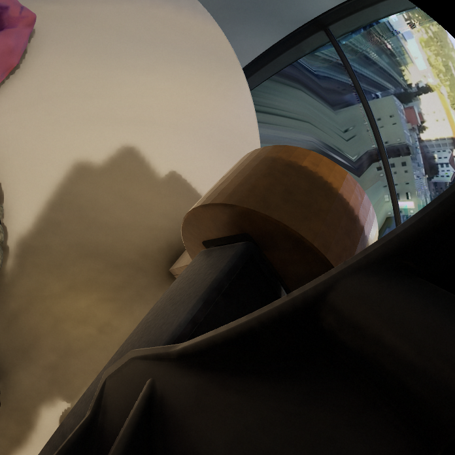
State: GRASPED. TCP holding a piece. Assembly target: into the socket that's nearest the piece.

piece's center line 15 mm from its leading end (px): (239, 310)
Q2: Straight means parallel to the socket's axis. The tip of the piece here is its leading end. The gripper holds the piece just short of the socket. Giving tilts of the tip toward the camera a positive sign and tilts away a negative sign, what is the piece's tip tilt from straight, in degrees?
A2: -5.4°
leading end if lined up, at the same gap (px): (251, 293)
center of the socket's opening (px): (258, 282)
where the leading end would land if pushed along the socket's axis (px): (264, 272)
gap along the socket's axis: 6.8 mm
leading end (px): (257, 284)
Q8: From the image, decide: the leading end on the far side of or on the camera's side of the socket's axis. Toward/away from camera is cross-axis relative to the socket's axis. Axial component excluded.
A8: camera's side
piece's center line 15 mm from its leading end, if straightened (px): (239, 311)
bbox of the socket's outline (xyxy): [207, 240, 305, 318]
